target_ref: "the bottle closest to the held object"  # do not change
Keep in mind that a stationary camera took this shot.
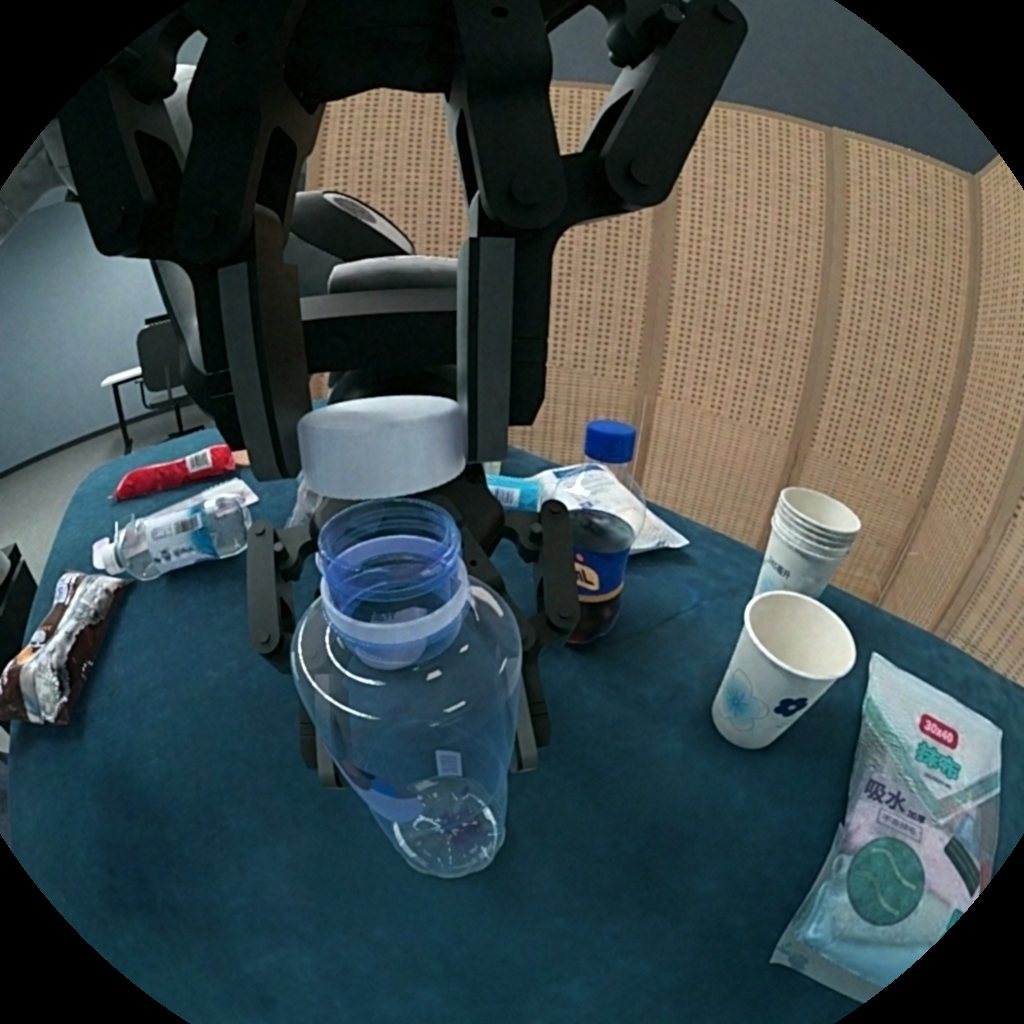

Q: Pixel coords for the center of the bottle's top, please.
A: (386, 529)

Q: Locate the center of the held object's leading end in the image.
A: (384, 468)

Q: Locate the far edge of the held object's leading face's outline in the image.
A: (382, 447)

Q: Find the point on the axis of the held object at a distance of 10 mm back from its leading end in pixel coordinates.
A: (379, 417)

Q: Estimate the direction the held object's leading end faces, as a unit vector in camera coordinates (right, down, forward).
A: [-0.01, 0.91, 0.41]

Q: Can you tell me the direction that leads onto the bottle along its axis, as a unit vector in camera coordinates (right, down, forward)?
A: [-0.04, 0.87, 0.49]

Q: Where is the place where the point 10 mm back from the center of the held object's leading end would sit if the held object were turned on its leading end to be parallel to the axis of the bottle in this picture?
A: (380, 418)

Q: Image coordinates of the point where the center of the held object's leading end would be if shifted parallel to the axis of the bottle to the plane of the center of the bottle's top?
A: (389, 516)

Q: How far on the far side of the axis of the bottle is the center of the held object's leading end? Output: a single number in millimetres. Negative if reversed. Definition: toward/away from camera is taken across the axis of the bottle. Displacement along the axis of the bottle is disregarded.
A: 4.9

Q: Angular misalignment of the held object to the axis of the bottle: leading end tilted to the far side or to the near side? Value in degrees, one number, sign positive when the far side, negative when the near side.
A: -5

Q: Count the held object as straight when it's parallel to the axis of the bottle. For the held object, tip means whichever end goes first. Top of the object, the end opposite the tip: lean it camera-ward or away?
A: Camera-ward

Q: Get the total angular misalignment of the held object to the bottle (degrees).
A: 5
